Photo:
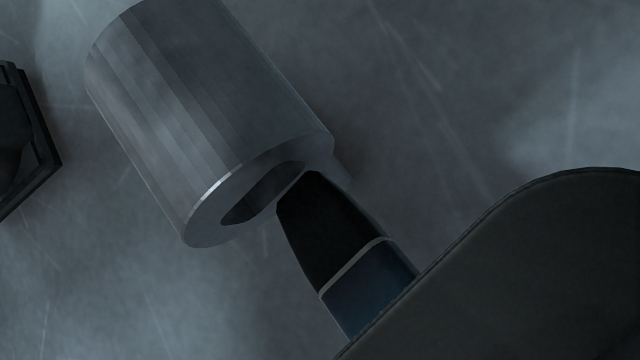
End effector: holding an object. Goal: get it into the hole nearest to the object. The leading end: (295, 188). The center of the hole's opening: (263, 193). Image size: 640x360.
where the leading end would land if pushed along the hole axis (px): (289, 180)
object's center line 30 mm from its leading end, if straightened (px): (366, 282)
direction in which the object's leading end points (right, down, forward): [-0.55, -0.68, 0.49]
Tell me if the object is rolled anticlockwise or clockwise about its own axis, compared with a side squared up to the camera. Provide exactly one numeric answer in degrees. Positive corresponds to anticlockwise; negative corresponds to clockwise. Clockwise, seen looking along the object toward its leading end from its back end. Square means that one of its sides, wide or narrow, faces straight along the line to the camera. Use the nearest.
19
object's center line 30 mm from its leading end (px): (364, 278)
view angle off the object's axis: 60°
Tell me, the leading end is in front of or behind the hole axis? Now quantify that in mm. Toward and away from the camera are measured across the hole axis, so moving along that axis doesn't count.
behind, 3.8 mm
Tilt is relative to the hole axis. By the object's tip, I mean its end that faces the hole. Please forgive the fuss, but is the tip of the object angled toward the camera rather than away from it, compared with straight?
No
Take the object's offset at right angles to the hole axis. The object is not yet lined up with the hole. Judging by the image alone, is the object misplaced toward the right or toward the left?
Toward the right
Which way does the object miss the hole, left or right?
right
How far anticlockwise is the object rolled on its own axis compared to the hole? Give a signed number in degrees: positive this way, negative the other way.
-4
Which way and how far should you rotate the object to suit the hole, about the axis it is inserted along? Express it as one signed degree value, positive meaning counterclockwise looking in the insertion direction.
+4°
